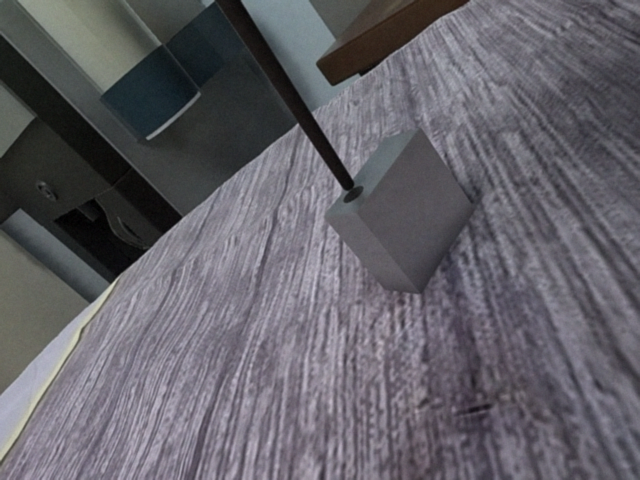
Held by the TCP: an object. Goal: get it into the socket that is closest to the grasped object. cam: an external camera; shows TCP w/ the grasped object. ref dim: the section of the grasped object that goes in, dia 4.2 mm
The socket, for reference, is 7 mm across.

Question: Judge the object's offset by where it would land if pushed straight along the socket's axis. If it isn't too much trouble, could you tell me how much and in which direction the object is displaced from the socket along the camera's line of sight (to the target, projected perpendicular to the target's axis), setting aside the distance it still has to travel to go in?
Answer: 3 mm away from the camera
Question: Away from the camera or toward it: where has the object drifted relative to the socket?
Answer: Away from it
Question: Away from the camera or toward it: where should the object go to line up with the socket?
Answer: Toward it
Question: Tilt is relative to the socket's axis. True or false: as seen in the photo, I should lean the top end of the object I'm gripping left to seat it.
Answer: True
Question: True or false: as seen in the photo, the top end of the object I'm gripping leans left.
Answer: False
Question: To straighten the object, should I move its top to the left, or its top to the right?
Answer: Top to the left
